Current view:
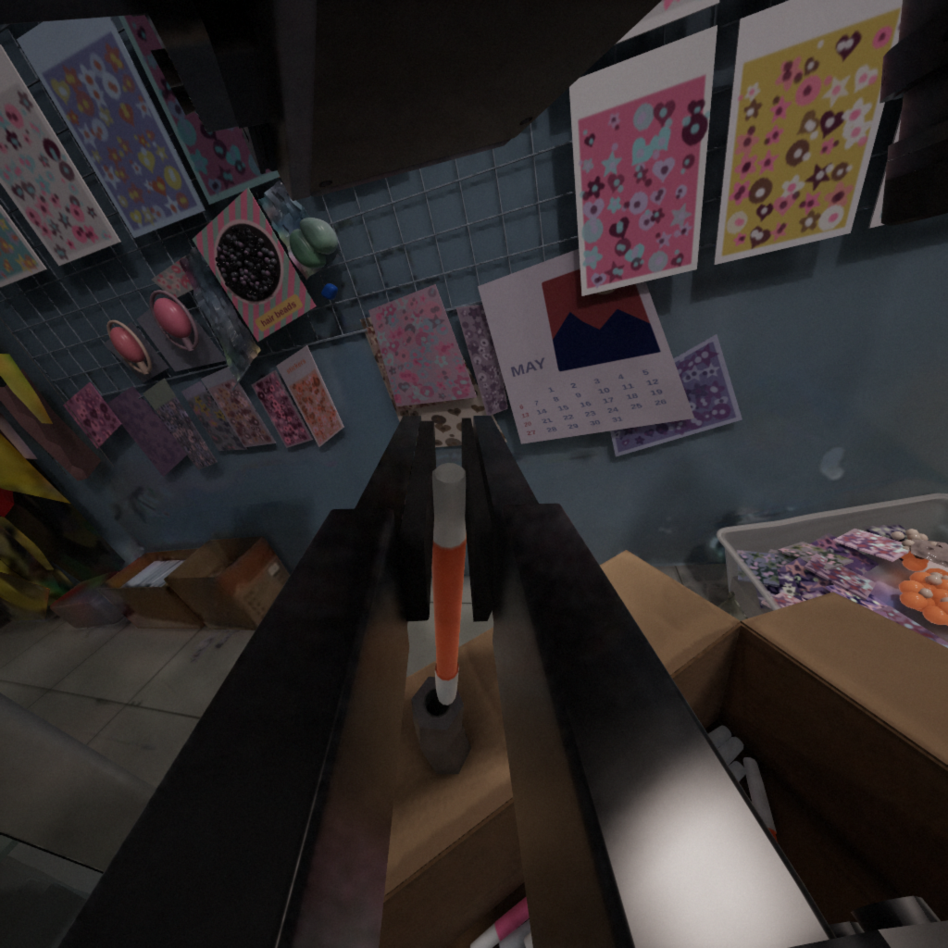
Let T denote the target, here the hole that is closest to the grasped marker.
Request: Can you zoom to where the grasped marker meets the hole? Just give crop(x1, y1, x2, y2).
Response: crop(390, 640, 520, 770)
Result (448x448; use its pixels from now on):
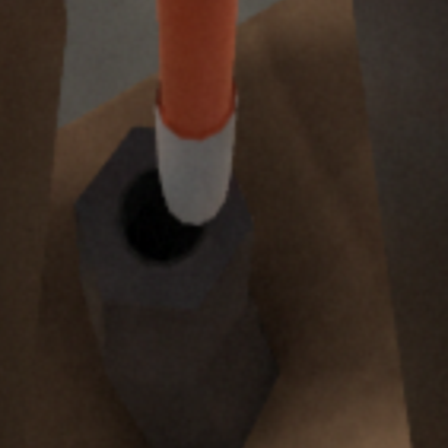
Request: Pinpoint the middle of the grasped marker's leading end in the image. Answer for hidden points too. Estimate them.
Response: [195, 191]
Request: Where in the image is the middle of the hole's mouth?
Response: [163, 212]
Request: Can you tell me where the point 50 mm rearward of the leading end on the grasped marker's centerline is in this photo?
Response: [196, 64]
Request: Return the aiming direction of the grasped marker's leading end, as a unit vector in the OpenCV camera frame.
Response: [-0.06, 0.73, 0.68]
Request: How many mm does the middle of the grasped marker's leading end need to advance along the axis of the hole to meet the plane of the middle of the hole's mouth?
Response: 18.0 mm
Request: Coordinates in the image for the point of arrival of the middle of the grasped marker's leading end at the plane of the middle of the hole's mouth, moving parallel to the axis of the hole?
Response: [193, 246]
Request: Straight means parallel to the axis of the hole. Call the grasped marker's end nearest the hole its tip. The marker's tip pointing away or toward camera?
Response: away
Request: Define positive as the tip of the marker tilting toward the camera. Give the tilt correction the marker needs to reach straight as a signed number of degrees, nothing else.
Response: 8.9
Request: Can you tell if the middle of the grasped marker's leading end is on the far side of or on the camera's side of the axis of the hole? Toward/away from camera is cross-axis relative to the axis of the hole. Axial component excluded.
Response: Camera's side
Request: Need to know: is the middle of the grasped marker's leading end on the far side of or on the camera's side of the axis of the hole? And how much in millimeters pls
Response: Camera's side, 4.6 mm
